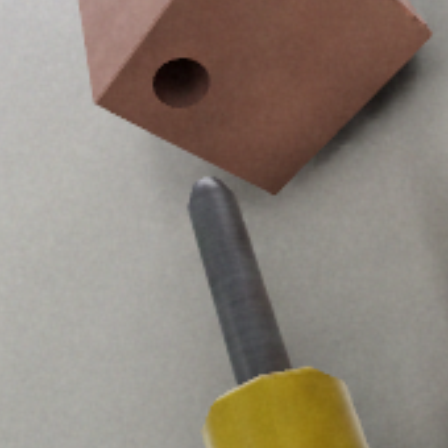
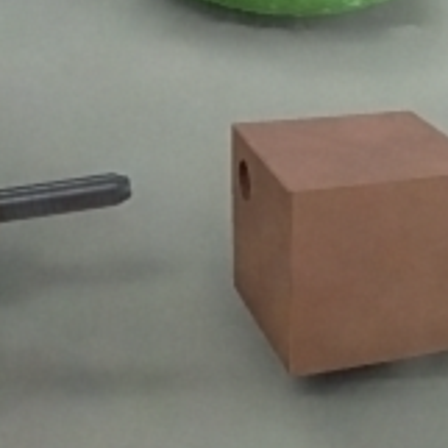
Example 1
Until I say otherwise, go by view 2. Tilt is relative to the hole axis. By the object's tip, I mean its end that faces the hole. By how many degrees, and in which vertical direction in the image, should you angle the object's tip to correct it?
5° down

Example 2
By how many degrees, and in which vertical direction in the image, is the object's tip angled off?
5° up

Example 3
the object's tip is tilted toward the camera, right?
yes

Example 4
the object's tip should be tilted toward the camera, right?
no

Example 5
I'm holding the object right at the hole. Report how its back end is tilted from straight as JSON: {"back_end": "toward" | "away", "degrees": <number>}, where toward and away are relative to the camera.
{"back_end": "away", "degrees": 8}
